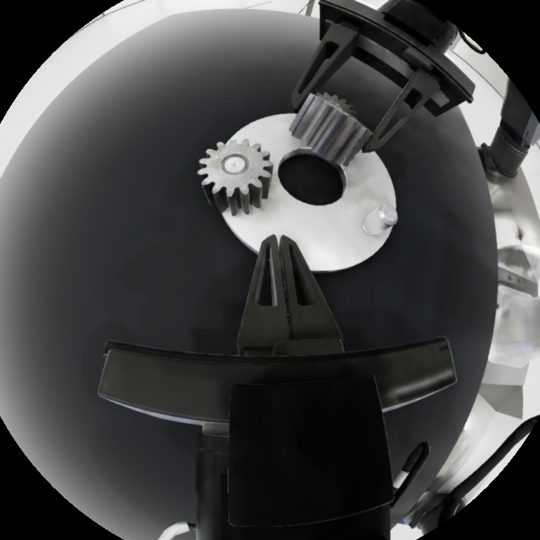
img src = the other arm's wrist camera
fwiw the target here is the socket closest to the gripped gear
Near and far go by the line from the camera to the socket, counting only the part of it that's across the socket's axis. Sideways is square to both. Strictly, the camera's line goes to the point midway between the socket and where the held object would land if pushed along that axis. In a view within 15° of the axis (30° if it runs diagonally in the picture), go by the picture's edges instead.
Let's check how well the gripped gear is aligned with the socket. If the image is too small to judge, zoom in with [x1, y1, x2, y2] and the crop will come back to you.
[200, 70, 370, 240]
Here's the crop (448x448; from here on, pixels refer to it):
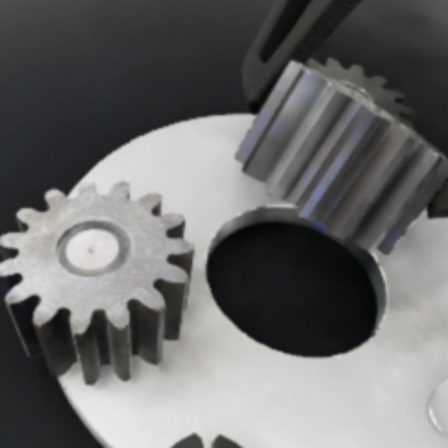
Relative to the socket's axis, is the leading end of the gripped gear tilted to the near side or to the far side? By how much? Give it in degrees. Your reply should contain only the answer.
30 degrees to the near side
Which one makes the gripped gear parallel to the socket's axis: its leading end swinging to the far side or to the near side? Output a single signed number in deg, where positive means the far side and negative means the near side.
30
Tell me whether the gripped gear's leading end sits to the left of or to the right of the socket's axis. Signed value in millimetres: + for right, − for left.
-4
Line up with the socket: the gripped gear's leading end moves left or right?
Right
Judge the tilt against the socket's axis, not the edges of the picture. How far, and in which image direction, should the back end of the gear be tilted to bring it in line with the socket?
10° to the left
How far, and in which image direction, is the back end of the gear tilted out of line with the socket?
10° to the right
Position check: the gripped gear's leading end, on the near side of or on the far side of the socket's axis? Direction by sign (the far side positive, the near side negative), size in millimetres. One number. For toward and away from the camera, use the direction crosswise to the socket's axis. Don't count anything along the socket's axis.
3
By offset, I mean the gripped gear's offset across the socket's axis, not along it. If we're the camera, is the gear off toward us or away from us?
away from us
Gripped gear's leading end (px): (315, 198)
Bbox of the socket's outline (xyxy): [205, 205, 386, 356]
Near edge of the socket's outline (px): (269, 347)
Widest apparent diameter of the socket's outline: 187 px
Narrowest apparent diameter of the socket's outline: 142 px
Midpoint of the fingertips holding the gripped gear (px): (341, 157)
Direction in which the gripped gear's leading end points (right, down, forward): [-0.41, 0.51, 0.75]
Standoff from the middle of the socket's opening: 26 mm
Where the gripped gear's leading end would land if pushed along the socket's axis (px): (290, 261)
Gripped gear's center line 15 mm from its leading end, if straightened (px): (333, 153)
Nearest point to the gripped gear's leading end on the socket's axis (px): (327, 212)
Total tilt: 31 degrees
